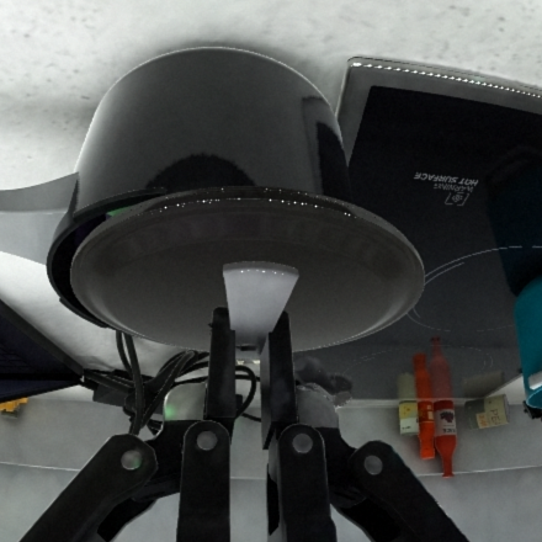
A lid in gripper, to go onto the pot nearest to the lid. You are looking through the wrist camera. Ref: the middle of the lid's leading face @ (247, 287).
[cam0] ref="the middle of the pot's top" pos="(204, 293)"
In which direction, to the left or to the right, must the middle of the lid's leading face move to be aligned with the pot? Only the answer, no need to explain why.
left
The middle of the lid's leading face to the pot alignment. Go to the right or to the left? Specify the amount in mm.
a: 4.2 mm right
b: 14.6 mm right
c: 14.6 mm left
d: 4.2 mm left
c
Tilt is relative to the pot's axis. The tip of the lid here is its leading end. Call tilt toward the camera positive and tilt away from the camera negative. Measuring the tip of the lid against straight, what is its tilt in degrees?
+2°
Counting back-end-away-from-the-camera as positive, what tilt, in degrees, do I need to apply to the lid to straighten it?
-2 degrees
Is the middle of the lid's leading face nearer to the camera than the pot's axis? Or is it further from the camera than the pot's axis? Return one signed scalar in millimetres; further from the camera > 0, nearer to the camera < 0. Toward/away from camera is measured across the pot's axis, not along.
-15.3
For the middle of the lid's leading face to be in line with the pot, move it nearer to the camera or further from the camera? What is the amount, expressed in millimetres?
further, 15.3 mm
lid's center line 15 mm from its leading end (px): (246, 330)
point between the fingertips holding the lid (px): (247, 325)
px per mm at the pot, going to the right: 2.8
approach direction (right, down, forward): [0.01, -0.92, 0.38]
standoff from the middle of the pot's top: 4.7 mm
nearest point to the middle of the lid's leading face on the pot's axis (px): (203, 305)
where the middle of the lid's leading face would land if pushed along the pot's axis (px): (247, 275)
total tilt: 2 degrees
